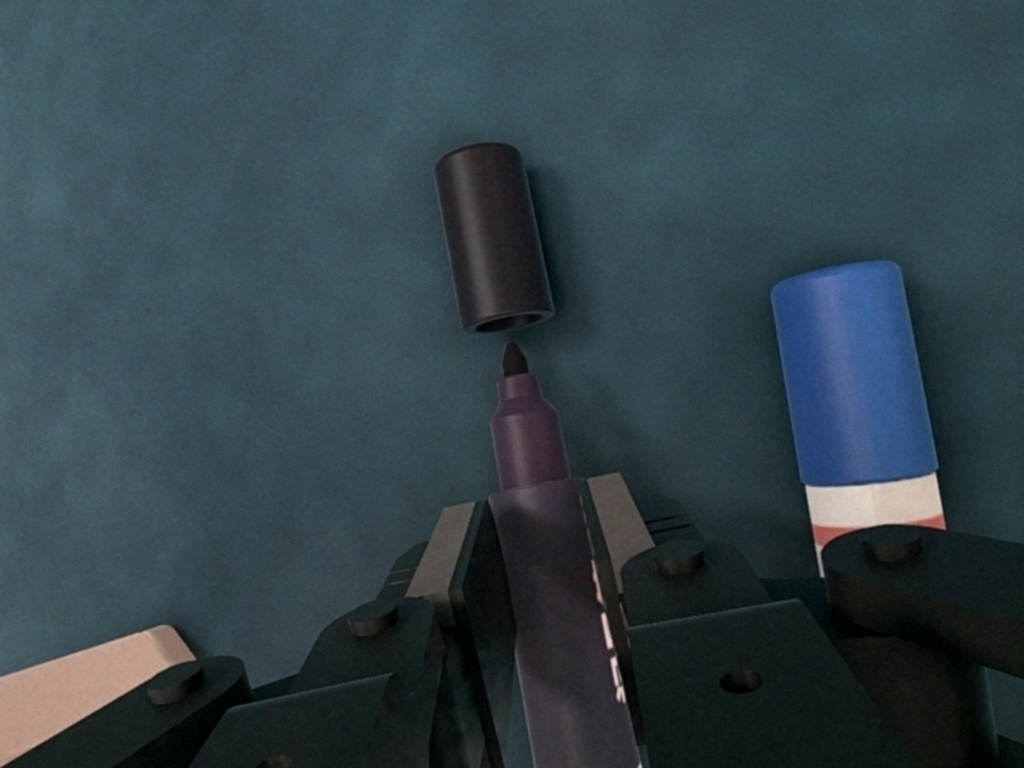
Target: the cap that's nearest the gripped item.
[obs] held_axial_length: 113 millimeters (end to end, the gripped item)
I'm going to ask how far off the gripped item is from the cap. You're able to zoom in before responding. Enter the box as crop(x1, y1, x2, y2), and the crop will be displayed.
crop(320, 240, 610, 530)
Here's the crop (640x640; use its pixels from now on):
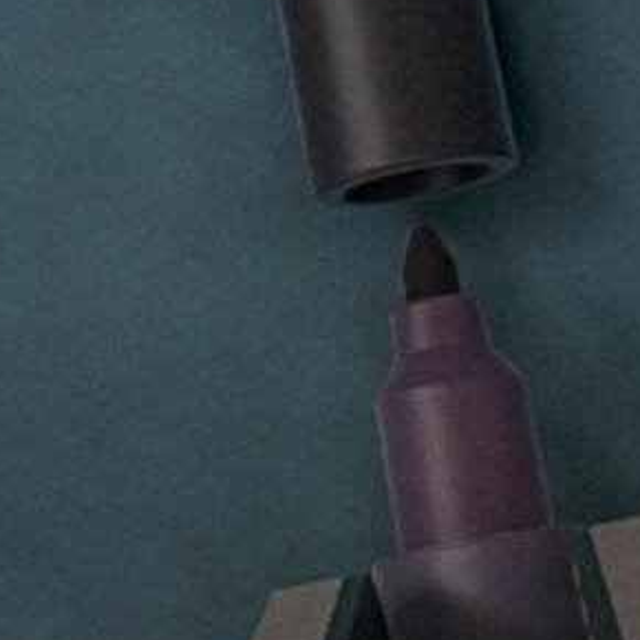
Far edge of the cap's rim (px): (418, 196)
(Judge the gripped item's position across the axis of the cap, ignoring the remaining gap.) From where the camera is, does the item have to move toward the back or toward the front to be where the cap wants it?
back
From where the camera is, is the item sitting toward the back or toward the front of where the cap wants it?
front
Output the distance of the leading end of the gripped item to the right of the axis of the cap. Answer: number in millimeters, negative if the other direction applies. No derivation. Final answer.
-0.3
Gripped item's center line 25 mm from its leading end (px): (477, 537)
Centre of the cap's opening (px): (416, 183)
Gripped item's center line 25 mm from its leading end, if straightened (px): (480, 537)
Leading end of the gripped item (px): (420, 226)
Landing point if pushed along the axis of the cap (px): (408, 166)
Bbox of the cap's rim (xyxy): [343, 163, 489, 202]
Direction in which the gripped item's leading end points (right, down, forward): [-0.17, -0.97, 0.19]
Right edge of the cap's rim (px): (489, 169)
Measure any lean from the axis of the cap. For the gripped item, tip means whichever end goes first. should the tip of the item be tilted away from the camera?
no
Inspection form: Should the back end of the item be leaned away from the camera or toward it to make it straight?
The back end should be leaned 5.1° away from the camera.
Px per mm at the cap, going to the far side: 2.2
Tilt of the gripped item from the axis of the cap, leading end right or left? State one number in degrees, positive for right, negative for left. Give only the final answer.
0.5
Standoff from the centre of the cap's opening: 4.9 mm
